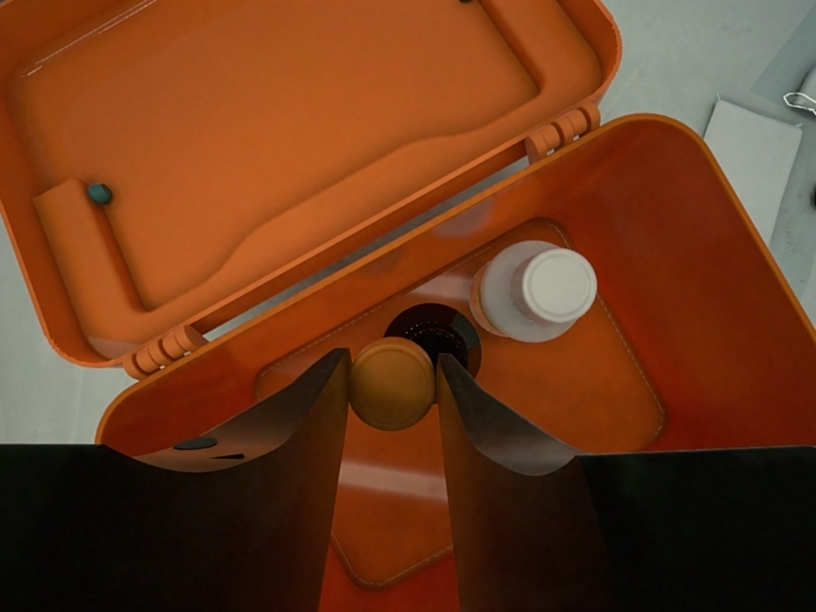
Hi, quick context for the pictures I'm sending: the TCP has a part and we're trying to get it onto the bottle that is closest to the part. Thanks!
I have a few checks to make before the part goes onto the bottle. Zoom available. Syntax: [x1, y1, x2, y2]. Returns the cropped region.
[280, 250, 540, 510]
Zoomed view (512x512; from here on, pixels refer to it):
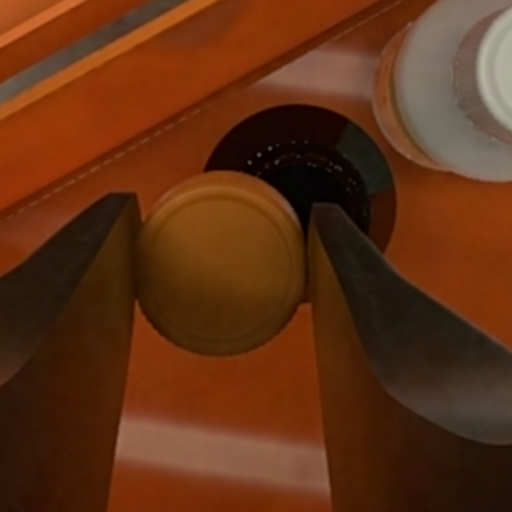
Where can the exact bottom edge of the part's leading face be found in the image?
(222, 337)
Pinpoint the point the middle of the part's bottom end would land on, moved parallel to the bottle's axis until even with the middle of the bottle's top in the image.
(226, 245)
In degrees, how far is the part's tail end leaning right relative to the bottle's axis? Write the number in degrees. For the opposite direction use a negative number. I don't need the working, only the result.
1
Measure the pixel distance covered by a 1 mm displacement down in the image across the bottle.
5.4
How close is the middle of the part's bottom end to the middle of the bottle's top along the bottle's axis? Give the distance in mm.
Hard to tell from nearly end-on: about 0 to 15 mm. A look from the side would settle it.
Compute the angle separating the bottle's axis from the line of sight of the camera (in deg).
6°
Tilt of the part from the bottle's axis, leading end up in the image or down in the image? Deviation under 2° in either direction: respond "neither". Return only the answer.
neither
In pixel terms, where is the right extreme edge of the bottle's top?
(366, 219)
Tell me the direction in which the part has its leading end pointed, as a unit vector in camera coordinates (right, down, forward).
[0.01, 0.01, 1.00]
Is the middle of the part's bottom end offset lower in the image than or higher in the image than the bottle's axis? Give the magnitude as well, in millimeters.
lower, 5 mm
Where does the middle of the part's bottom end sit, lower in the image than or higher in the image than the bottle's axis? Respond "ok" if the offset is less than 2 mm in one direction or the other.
lower
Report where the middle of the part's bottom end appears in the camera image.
(222, 254)
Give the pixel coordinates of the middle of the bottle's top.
(301, 218)
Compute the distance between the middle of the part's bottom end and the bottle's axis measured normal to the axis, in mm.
15 mm
